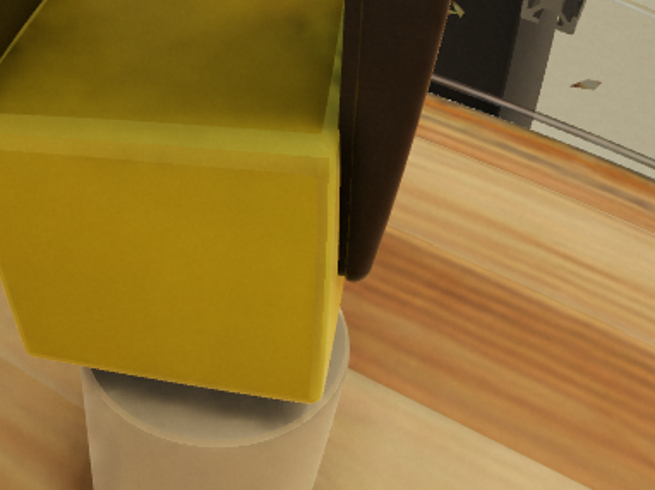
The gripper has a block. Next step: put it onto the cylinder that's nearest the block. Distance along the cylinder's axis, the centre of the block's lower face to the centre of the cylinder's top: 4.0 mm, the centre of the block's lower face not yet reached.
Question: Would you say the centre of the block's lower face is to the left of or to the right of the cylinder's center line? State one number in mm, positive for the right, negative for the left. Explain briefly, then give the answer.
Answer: Lower end at [204, 275], cylinder at [215, 328]
Gap along the axis ≈ 4.0 mm
Pushed straight on, it lands at [203, 301]
Its miss has a component of 13.7 px to the left
Scale that way ≈ 9.37 px/mm
Offset = 13.7 / 9.37 = 1.5 mm
Final answer: -1.5

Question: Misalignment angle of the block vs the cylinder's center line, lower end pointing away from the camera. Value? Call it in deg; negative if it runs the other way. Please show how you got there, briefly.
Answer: If it were straight, the block would be seen about 45° from end-on
It's seen about 43° from end-on
Its tail end leans 45 - 43 = 2° nearer to the camera, so its lower end points further from the camera
Final answer: +2

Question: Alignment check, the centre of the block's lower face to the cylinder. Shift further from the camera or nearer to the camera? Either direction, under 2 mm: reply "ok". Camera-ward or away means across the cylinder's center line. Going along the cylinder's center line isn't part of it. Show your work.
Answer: Lower end at [204, 275], cylinder at [215, 328]
Gap along the axis ≈ 4.0 mm
Pushed straight on, it lands at [203, 301]
Its miss has a component of 26.2 px further from the camera
Scale that way ≈ 7.01 px/mm
Offset = 26.2 / 7.01 = 3.7 mm
Final answer: nearer

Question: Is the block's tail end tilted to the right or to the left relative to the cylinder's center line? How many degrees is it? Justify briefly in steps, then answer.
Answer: Lower end at [204, 275]
20 mm back along its center line: [186, 119]
If it were straight, that would be at [209, 115]
The difference has a component of 22.9 px to the left
At about 11.24 px/mm, that's 22.9 / 11.24 = 2.0 mm
Its tail end leans asin(2.0 / 20) = 6° that way, so its lower end points to the right
Final answer: left, 6°

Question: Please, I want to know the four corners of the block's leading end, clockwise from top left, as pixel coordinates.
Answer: [116, 173], [357, 195], [319, 413], [24, 362]

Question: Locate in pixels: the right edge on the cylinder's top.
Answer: [351, 334]

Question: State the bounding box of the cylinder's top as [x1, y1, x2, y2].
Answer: [78, 236, 351, 443]

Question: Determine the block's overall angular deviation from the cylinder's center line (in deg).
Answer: 6°
